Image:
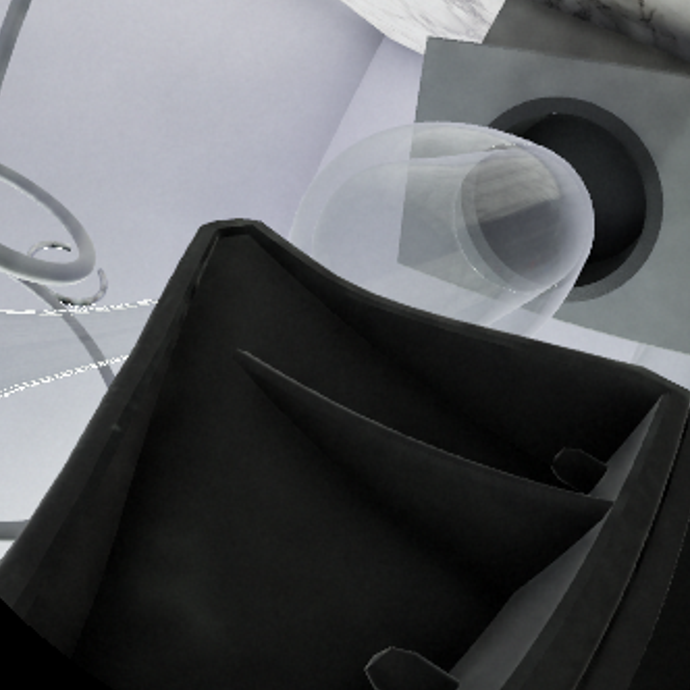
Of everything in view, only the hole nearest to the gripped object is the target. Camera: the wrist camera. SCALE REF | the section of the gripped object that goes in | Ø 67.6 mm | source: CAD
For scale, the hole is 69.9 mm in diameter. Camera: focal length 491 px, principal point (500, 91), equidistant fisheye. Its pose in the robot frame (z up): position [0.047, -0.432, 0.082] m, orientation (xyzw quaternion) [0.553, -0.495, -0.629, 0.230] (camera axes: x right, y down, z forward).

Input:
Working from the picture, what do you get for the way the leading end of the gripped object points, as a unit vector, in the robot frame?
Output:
[-0.97, -0.07, -0.22]
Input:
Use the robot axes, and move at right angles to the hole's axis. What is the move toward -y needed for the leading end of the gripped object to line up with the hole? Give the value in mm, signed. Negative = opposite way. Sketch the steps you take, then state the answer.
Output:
Move to the right ≈ 10.4 mm, along [0.11, -0.91, -0.39]
Move toward the bottom of the picture ≈ -4.6 mm, along [-0.25, -0.41, 0.88]
y: 10.4 × -0.91 + -4.6 × -0.41 = -7.6 mm
=> 7.6
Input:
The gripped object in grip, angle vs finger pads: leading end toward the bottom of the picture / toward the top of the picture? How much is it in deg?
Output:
1 deg down
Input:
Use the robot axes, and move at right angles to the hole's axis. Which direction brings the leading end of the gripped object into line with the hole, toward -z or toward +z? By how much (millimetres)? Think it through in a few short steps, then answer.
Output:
Move to the right ≈ 10.4 mm, along [0.11, -0.91, -0.39]
Move toward the bottom of the picture ≈ -4.6 mm, along [-0.25, -0.41, 0.88]
z: 10.4 × -0.39 + -4.6 × 0.88 = -8.1 mm
=> 8.1 mm -z
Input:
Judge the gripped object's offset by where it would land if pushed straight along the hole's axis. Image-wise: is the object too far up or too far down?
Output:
Too far down
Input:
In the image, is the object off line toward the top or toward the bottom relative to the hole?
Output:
Toward the bottom
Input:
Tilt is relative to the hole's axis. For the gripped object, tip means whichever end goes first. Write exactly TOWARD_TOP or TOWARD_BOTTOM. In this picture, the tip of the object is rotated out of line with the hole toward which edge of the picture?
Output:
TOWARD_BOTTOM
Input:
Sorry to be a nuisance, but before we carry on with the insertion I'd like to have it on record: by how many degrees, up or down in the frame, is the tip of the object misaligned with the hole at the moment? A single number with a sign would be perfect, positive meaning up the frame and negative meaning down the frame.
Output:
-5°
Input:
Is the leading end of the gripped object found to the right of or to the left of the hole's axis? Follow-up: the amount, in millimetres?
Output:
10.4 mm left
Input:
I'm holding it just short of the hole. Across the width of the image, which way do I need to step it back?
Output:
To the right.
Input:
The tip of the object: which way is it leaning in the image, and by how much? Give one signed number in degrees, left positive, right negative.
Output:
-3°
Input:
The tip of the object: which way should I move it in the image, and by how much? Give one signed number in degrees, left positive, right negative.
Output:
3°
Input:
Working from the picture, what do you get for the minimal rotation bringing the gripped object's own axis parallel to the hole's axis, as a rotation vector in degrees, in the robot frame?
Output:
[1, -3, -4]
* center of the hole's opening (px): (555, 203)
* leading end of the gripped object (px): (517, 221)
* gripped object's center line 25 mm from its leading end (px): (486, 232)
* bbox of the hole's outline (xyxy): [474, 113, 646, 288]
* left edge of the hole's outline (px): (474, 196)
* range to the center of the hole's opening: 19.1 cm
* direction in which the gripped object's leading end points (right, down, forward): [0.44, 0.09, 0.89]
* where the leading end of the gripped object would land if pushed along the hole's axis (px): (530, 213)
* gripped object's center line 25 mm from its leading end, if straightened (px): (489, 238)
